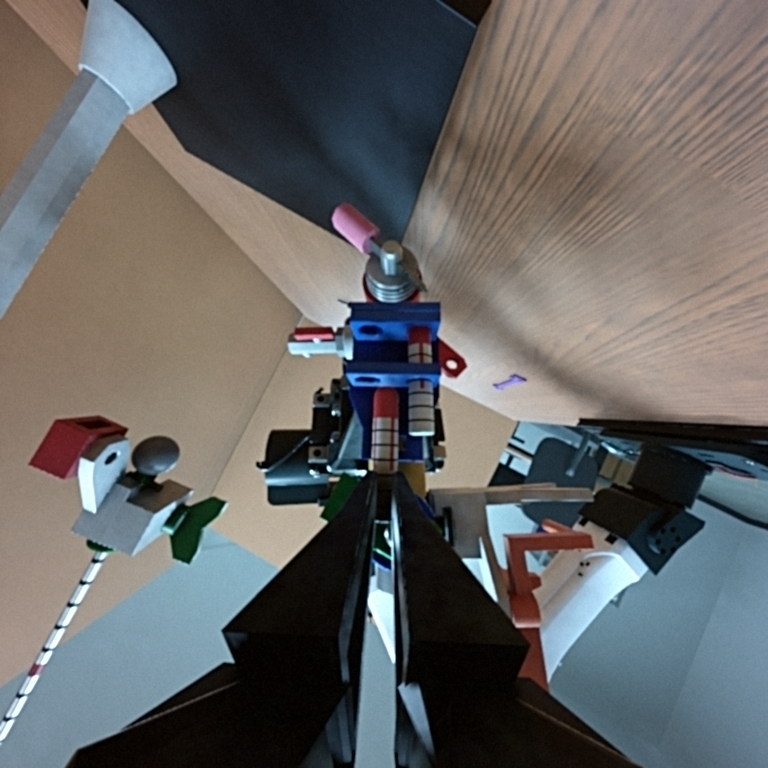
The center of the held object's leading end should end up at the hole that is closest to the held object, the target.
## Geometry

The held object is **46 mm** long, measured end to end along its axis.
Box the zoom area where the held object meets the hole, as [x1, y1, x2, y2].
[320, 330, 480, 490]
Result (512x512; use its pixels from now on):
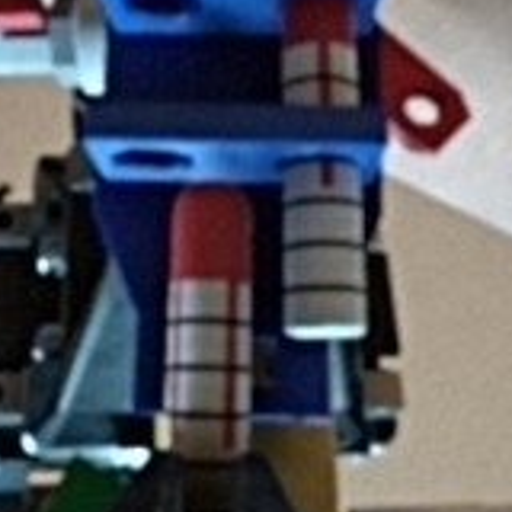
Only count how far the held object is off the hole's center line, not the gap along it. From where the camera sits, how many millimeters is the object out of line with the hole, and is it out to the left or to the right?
7.2 mm, to the right
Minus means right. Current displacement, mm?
-7.2 mm
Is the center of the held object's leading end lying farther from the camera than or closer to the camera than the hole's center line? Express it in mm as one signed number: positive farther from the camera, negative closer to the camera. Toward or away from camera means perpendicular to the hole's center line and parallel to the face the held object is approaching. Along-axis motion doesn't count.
-2.5
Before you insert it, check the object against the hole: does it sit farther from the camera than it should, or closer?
Closer
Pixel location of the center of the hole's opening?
(154, 160)
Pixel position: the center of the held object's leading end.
(213, 185)
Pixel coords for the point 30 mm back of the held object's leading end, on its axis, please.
(206, 449)
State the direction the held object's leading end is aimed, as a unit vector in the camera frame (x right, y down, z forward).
[0.03, -0.97, 0.26]
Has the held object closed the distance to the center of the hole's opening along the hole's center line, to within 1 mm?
no
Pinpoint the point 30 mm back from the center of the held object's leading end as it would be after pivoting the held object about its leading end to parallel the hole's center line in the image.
(208, 449)
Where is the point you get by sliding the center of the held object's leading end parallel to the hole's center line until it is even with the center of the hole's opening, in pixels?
(214, 156)
